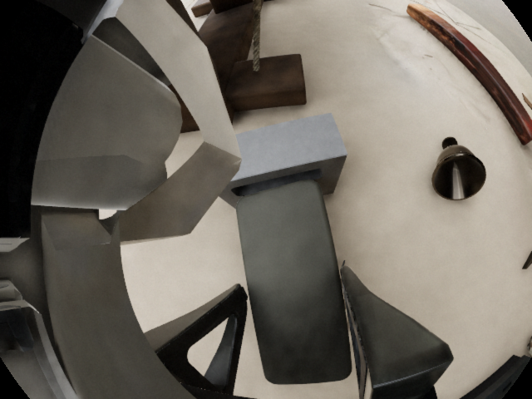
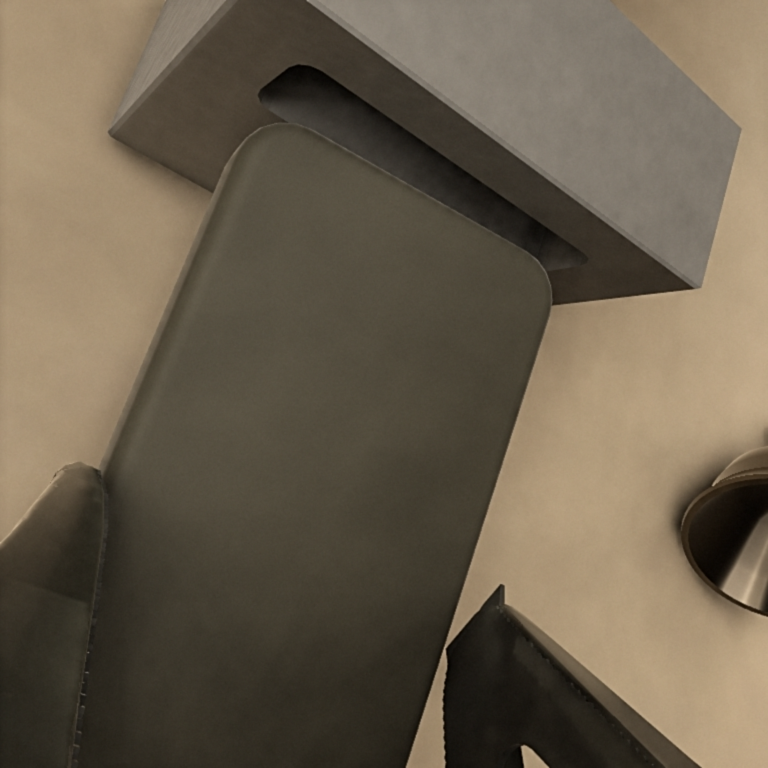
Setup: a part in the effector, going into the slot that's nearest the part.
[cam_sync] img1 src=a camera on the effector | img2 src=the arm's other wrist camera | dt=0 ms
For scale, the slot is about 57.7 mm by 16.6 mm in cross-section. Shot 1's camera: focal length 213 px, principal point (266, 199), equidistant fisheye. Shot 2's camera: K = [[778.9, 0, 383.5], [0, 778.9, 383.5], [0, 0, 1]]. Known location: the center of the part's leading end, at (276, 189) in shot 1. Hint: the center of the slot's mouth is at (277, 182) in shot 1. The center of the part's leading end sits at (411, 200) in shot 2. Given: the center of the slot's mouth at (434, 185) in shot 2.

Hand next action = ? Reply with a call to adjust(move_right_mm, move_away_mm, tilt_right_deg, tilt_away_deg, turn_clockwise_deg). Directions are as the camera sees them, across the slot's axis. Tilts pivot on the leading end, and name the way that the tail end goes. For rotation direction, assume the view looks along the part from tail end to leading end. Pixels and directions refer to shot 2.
adjust(2.6, -0.7, 1, -1, 8)
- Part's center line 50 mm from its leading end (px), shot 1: (291, 270)
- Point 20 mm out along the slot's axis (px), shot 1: (284, 213)
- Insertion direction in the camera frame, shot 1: [-0.17, -0.94, 0.31]
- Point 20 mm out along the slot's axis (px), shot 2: (394, 304)
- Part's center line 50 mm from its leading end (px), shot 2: (297, 512)
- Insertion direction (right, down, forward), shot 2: [0.31, -0.93, 0.20]
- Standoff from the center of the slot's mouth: 3.2 mm
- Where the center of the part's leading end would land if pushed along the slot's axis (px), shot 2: (418, 181)
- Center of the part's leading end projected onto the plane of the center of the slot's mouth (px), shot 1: (275, 184)
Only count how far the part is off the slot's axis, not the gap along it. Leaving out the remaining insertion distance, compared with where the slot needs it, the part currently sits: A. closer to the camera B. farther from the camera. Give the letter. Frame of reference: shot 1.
B
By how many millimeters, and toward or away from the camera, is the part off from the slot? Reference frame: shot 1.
2.0 mm away from the camera.
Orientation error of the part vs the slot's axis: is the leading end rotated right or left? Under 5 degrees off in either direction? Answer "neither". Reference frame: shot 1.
neither
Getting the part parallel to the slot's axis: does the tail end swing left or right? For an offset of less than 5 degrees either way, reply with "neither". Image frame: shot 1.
neither
